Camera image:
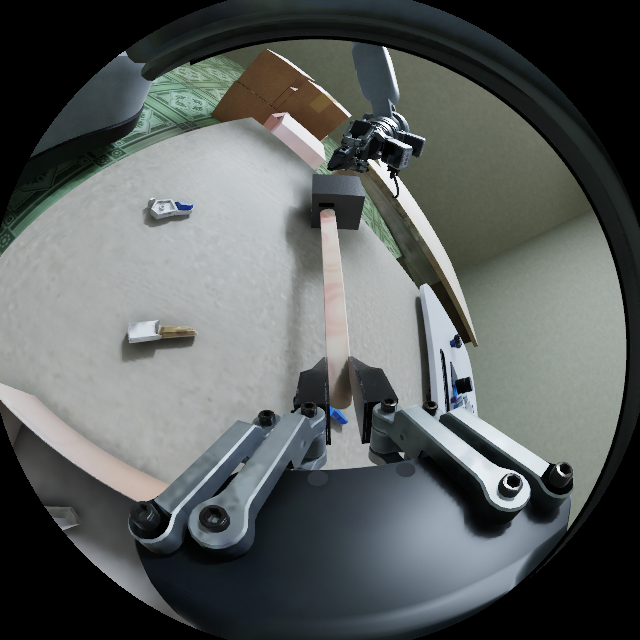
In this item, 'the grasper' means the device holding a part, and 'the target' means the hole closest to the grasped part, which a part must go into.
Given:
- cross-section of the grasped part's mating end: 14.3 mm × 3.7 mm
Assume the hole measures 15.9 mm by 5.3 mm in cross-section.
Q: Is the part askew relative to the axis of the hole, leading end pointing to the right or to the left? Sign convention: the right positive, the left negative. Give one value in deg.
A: -1
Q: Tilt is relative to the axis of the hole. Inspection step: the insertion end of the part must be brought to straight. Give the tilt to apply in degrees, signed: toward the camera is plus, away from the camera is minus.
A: 2°
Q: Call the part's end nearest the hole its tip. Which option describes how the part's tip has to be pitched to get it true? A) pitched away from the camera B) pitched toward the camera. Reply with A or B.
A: B
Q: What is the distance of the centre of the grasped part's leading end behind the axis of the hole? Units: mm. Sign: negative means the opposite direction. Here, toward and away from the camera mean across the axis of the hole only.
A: +1.7
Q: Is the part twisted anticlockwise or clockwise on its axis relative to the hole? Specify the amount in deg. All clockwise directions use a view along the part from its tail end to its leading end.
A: Anticlockwise, 11°
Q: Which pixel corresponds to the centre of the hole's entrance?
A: (326, 204)
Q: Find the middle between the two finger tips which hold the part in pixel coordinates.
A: (337, 360)
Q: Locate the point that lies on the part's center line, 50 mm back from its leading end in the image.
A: (329, 242)
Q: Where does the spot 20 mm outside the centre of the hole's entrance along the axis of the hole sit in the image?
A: (327, 216)
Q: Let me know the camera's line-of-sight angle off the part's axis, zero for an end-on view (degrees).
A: 33°
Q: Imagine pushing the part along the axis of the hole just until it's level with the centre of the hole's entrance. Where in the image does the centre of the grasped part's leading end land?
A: (327, 206)
